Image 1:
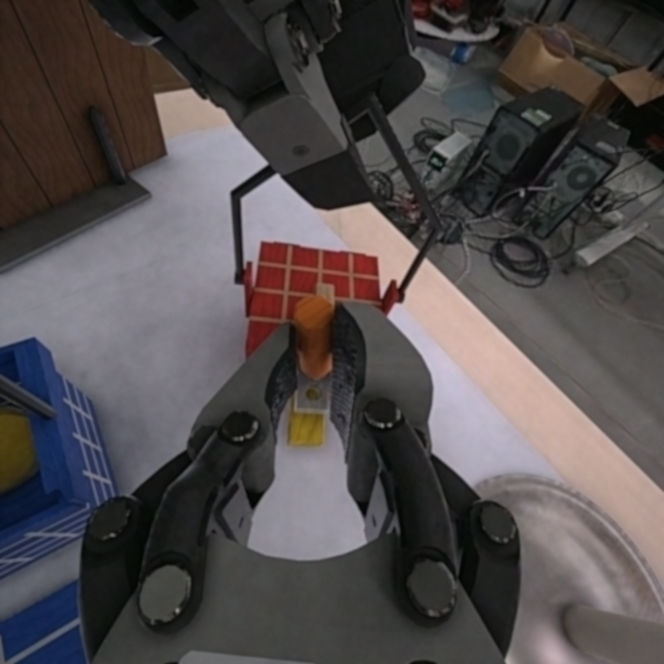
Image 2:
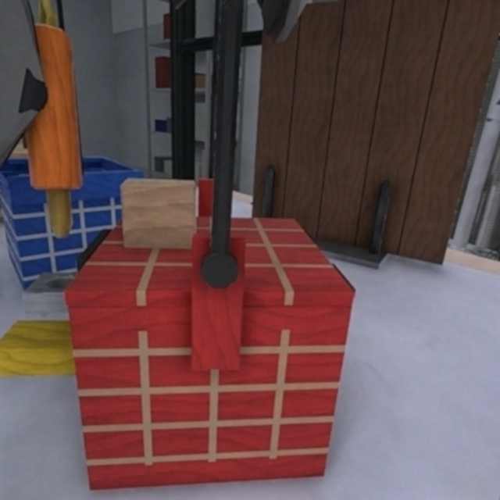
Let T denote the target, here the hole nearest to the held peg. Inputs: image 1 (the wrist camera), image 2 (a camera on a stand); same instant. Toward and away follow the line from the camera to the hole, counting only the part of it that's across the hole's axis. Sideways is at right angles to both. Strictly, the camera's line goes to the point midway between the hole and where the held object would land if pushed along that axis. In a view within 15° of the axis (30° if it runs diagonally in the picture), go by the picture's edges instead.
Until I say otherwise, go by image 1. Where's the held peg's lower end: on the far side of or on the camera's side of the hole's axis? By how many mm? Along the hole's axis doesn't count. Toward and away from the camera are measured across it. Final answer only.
1.5 mm to the far side

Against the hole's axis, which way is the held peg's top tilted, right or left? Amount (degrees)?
8° left

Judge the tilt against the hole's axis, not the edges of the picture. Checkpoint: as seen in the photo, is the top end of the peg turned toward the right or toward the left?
left

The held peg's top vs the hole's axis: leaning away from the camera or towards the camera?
Towards

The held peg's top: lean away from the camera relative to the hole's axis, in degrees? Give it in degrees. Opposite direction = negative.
-5

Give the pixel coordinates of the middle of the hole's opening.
(312, 391)

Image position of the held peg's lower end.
(316, 376)

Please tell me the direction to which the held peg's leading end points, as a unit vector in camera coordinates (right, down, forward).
[-0.02, 0.48, 0.88]

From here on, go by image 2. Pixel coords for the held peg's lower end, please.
(62, 237)

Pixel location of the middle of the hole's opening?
(61, 282)

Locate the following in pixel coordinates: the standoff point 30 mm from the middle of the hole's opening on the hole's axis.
(50, 190)

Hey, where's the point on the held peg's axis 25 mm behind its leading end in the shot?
(54, 154)

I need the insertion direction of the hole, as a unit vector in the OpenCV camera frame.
[-0.06, 0.94, 0.34]

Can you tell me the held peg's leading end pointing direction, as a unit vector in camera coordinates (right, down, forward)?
[0.00, 0.98, 0.19]

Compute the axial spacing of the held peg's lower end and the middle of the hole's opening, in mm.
15.4

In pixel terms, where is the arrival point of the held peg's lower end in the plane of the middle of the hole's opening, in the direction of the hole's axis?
(67, 281)

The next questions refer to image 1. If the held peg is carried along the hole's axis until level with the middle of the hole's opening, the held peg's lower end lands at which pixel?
(312, 388)

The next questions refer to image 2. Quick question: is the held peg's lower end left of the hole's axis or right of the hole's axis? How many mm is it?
1.7 mm right

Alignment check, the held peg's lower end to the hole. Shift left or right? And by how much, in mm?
1.7 mm left

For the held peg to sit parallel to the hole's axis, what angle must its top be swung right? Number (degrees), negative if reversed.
-1
